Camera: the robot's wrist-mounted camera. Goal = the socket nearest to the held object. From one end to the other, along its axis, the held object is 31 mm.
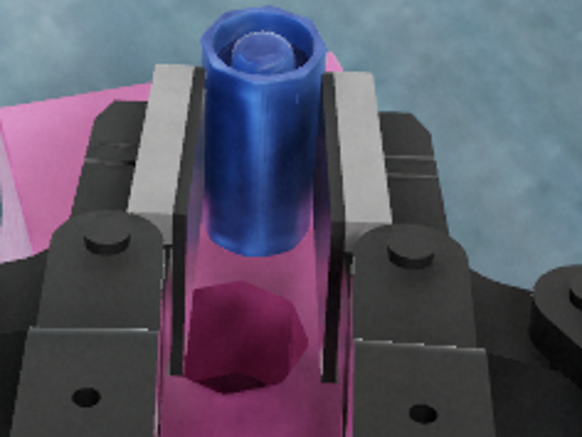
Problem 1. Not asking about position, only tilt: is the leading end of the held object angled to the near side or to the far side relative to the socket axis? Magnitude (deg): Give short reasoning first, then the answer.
Leading end at (256, 218)
30 mm back along its center line: (263, 49)
If it were straight, that would be at (261, 44)
The difference has a component of 4.0 px to the near side
At about 4.61 px/mm, that's 4.0 / 4.61 = 0.9 mm
Its tail end leans asin(0.9 / 30) = 2° that way, so its leading end points to the far side
Answer: far side, 2°

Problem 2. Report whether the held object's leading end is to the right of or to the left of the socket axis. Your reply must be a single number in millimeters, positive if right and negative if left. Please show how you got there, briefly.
Leading end at (256, 218), socket at (233, 335)
Gap along the axis ≈ 11.8 mm
Pushed straight in, it lands at (254, 280)
Its miss has a component of 19.6 px right
Scale that way ≈ 7.11 px/mm
Offset = 19.6 / 7.11 = 2.8 mm
Answer: 2.8

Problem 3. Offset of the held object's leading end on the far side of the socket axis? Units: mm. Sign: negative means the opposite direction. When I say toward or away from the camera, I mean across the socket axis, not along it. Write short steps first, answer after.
Leading end at (256, 218), socket at (233, 335)
Gap along the axis ≈ 11.8 mm
Pushed straight in, it lands at (254, 280)
Its miss has a component of 55.1 px to the far side
Scale that way ≈ 5.25 px/mm
Offset = 55.1 / 5.25 = 10.5 mm
Answer: 10.5
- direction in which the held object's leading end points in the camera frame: [-0.02, 0.84, 0.54]
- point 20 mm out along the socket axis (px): (235, 226)
